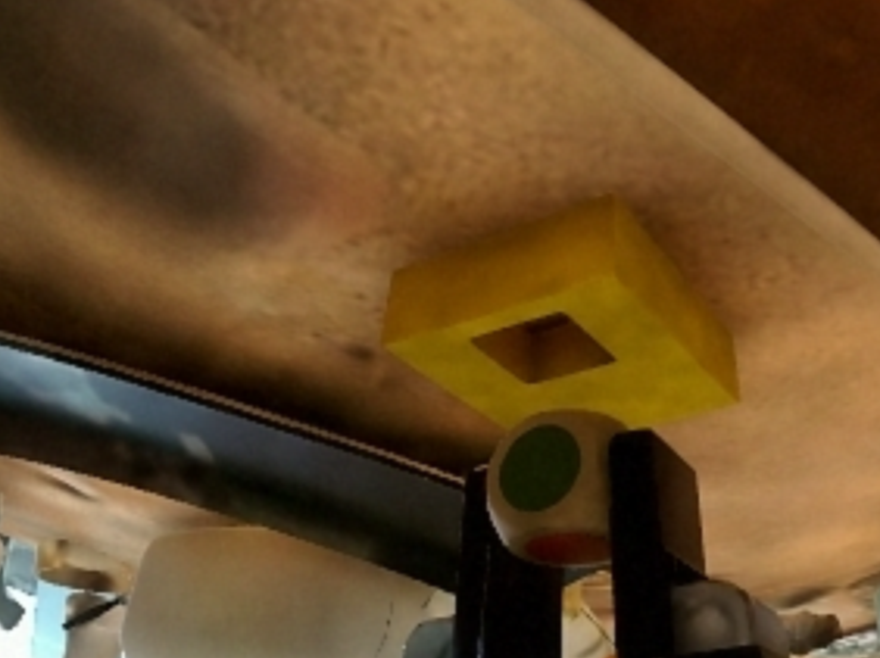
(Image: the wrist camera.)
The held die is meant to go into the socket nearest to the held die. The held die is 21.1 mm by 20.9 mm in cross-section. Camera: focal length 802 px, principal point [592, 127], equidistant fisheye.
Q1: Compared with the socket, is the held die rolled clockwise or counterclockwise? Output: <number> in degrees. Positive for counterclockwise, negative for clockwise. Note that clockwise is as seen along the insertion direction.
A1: -1

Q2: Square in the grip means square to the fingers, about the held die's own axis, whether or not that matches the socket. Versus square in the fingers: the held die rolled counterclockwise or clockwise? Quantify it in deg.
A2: 1 degree clockwise

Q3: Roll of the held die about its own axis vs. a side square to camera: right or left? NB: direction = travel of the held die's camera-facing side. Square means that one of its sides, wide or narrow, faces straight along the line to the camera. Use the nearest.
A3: left

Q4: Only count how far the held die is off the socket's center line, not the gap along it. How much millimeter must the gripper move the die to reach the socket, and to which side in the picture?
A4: 5.5 mm to the left

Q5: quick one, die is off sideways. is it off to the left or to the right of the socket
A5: to the right

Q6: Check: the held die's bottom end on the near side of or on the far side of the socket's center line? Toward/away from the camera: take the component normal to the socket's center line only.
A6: near side

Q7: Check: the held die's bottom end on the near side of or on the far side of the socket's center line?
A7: near side
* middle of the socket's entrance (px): [543, 351]
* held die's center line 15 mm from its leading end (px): [571, 514]
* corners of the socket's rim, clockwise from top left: [465, 339], [562, 310], [619, 361], [527, 385]
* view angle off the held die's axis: 62 degrees
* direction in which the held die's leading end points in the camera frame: [-0.01, -0.64, 0.76]
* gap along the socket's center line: 22.9 mm
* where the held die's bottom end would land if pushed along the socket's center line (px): [572, 324]
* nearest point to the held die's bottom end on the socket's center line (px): [540, 457]
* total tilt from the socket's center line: 4 degrees
